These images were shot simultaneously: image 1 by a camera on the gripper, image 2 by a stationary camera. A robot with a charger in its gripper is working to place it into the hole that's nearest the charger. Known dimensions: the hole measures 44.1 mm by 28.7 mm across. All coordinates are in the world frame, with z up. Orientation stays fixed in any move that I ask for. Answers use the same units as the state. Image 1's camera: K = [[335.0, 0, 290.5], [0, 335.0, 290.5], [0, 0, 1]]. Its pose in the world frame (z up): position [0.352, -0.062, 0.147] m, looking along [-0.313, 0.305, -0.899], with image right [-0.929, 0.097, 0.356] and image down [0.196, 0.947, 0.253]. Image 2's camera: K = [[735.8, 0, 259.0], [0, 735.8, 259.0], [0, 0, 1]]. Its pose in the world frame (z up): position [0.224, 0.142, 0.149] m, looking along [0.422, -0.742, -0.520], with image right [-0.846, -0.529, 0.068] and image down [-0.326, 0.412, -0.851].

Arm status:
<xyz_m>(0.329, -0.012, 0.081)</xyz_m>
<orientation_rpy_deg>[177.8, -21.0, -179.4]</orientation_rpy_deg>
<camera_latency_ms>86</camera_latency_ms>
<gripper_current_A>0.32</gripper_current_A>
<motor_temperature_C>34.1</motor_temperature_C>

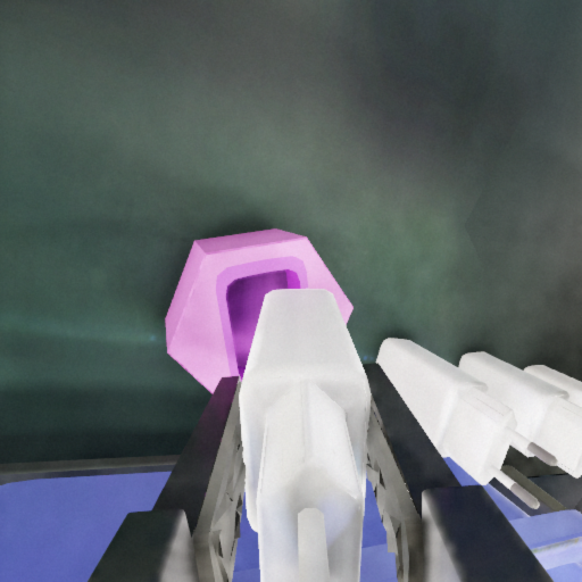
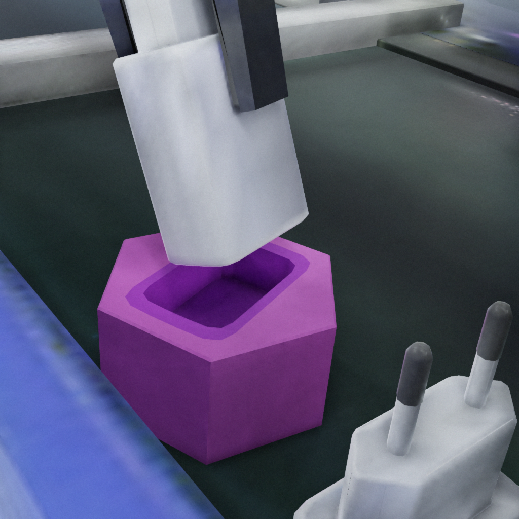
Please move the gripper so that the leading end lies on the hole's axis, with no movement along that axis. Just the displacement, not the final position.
(0.006, -0.001, 0.000)
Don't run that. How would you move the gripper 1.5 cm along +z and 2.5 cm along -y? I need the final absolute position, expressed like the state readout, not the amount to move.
(0.329, -0.037, 0.096)
